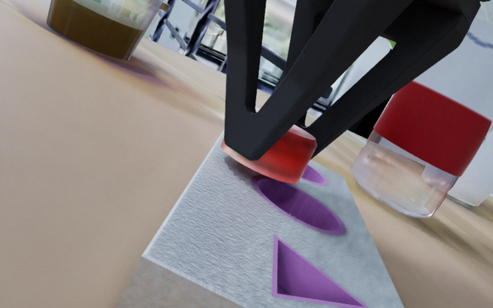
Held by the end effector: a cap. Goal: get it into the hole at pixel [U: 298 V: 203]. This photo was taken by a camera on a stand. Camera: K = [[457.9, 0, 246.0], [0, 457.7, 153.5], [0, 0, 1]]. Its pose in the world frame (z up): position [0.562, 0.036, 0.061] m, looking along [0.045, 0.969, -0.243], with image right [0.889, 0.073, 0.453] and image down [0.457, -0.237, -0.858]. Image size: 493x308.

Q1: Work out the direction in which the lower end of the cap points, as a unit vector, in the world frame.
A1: [0.04, -0.04, -1.00]
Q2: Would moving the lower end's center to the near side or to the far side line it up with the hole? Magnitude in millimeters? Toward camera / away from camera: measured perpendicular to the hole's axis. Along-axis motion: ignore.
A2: Near side, 6.4 mm
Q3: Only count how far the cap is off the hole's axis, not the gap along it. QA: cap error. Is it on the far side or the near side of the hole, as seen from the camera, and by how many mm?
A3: Far side, 6.4 mm
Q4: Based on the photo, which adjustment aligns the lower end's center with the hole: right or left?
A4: Right
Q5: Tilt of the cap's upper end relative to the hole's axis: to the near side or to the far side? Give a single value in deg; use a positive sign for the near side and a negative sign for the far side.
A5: -2
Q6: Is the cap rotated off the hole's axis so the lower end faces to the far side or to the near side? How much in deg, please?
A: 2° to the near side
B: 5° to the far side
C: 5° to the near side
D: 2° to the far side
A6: A
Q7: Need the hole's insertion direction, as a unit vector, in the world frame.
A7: [0.00, 0.00, -1.00]
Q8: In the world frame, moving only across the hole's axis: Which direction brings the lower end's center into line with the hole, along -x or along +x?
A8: +x
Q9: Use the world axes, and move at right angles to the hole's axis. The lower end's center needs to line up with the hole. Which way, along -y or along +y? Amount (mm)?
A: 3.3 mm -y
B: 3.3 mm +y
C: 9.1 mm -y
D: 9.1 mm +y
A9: C
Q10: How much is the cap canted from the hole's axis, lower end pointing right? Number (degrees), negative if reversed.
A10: 3
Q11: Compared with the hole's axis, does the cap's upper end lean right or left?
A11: Left
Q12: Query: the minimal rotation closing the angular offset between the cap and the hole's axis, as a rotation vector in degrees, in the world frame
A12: [2, 2, 0]
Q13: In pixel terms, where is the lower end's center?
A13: (260, 162)
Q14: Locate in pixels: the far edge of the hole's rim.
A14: (302, 191)
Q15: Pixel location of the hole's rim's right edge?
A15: (339, 226)
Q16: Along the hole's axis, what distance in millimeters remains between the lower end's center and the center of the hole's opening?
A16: 4.8 mm
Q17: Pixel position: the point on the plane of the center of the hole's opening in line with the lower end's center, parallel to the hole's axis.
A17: (254, 173)
